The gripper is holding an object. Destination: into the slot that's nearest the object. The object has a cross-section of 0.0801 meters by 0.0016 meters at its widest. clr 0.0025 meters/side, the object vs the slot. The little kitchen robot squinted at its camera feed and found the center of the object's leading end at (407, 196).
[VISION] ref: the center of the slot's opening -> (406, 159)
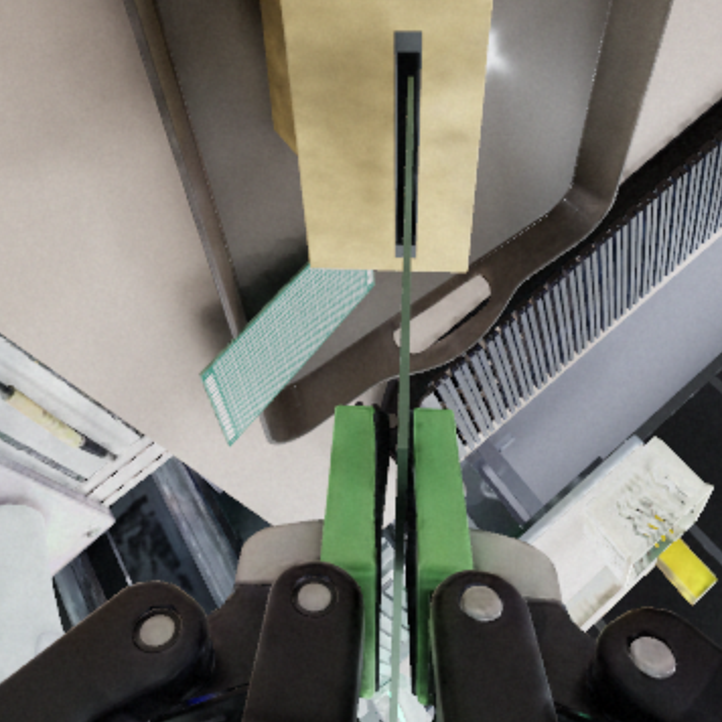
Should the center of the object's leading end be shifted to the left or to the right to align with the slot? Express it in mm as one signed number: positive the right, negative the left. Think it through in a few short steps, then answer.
Leading end at (407, 196), slot at (406, 159)
Gap along the axis ≈ 14.4 mm
Pushed straight in, it lands at (407, 160)
Its miss has a component of 0.3 px to the right
Scale that way ≈ 3.24 px/mm
Offset = 0.3 / 3.24 = 0.1 mm
Final answer: -0.1
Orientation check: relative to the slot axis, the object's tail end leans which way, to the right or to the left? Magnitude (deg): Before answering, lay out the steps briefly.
Leading end at (407, 196)
50 mm back along its center line: (404, 315)
If it were straight, that would be at (407, 346)
The difference has a component of 3.2 px to the left
At about 4.06 px/mm, that's 3.2 / 4.06 = 0.8 mm
Its tail end leans asin(0.8 / 50) = 1° that way, so its leading end points to the right
Final answer: 1° left
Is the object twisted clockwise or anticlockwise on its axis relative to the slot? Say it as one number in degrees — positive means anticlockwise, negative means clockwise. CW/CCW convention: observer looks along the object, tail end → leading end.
-1
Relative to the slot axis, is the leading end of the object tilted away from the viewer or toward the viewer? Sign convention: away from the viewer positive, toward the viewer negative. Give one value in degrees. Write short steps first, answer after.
If it were straight, the object would be seen about 49° from end-on
It's seen about 35° from end-on
Its tail end leans 49 - 35 = 14° toward the viewer, so its leading end points away from the viewer
Final answer: 14
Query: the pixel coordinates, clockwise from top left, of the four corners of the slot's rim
(396, 51), (420, 51), (415, 245), (396, 245)
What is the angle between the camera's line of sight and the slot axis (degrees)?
46
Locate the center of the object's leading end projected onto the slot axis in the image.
(406, 194)
